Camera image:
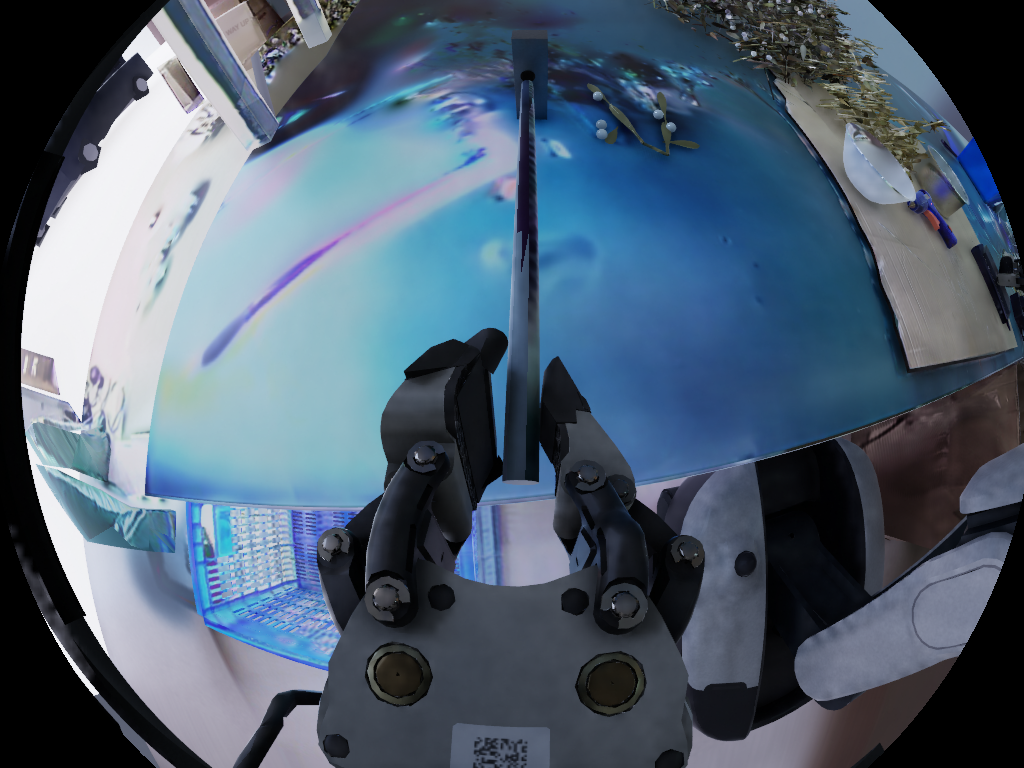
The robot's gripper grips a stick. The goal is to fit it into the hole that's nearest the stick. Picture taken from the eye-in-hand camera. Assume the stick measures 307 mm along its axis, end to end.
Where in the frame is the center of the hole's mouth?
[527, 76]
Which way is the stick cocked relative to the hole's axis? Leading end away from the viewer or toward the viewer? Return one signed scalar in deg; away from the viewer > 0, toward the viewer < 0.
10
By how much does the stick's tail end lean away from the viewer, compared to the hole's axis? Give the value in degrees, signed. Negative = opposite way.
-10
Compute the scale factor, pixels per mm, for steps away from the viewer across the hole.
0.9
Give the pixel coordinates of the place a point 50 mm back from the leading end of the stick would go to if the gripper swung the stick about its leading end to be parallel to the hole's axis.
[525, 114]
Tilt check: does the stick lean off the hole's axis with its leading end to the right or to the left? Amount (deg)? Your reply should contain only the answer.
Left, 1°
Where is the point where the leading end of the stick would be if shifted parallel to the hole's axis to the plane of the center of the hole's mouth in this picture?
[527, 83]
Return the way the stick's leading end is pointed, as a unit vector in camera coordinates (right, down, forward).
[0.03, -0.92, 0.40]
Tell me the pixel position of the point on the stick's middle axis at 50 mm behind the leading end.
[527, 105]
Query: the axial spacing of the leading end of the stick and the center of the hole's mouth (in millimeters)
3.6 mm
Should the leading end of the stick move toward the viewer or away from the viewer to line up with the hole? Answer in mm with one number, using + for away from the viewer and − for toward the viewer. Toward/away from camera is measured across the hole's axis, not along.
-7.6
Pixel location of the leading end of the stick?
[527, 85]
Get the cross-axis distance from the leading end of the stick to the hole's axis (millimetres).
7.6 mm
